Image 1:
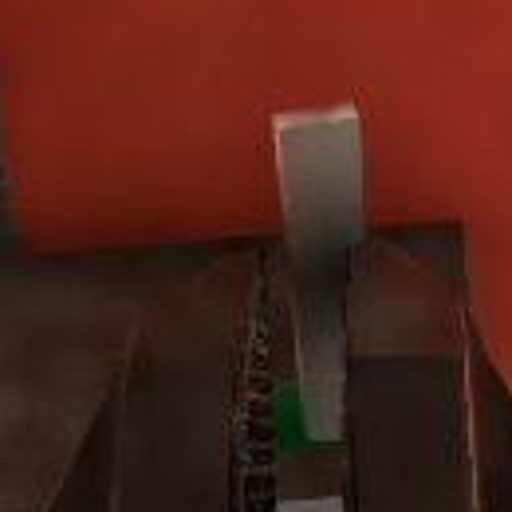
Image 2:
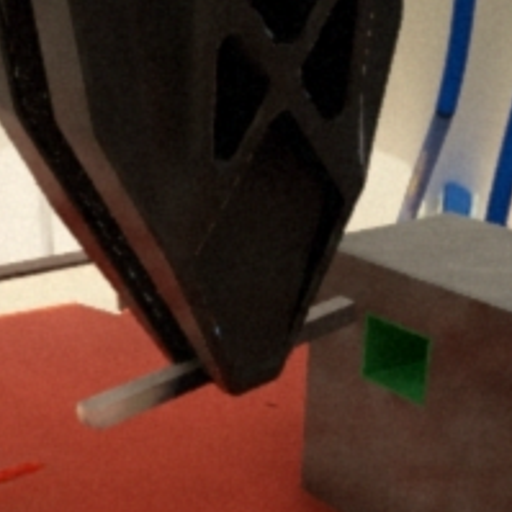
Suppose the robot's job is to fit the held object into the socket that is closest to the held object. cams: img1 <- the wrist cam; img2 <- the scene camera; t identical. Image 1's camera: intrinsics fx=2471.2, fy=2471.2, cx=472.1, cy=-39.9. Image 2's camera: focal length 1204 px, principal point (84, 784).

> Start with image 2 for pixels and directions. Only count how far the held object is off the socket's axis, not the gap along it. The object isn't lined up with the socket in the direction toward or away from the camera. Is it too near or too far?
Too far

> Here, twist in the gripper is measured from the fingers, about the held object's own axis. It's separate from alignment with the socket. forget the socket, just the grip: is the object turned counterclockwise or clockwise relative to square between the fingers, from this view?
counterclockwise

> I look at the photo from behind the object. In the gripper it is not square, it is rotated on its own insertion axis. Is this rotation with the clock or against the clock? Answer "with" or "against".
against

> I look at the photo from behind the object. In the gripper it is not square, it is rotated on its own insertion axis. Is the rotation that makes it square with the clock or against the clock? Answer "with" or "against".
with

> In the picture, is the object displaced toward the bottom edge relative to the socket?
No

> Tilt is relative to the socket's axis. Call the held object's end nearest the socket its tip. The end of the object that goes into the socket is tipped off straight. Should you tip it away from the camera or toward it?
away

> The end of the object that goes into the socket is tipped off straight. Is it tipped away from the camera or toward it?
toward

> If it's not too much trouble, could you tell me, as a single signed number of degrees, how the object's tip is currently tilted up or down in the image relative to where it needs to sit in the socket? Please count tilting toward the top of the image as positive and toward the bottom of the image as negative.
+8°

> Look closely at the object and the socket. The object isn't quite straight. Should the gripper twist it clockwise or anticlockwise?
clockwise

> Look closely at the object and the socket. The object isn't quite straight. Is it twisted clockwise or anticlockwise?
anticlockwise
